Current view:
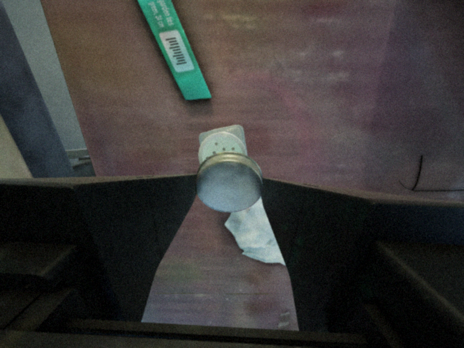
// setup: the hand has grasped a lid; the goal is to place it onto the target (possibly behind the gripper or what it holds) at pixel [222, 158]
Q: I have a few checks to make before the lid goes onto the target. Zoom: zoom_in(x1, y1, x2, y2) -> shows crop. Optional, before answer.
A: zoom_in(160, 80, 300, 220)
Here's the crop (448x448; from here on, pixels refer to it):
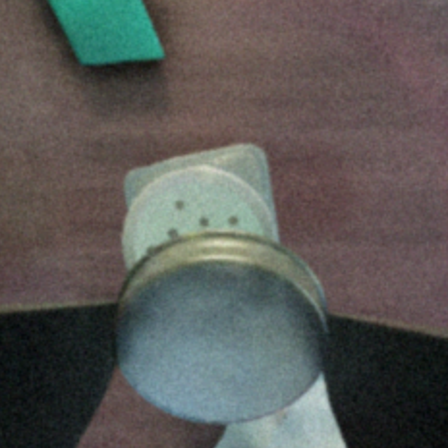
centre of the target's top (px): (198, 250)
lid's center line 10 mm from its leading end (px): (220, 351)
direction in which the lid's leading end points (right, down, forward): [0.02, -0.57, 0.82]
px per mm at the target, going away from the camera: 3.9
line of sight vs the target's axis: 13°
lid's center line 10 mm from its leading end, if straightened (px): (220, 338)
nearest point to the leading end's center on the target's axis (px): (190, 271)
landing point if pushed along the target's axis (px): (225, 292)

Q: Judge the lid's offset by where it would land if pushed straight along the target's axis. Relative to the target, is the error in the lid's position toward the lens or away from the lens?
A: Away from the lens

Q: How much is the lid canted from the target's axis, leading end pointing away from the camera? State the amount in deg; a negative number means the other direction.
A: -16

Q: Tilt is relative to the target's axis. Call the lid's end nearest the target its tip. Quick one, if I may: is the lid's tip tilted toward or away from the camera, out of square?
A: Toward
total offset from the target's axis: 12.8 mm
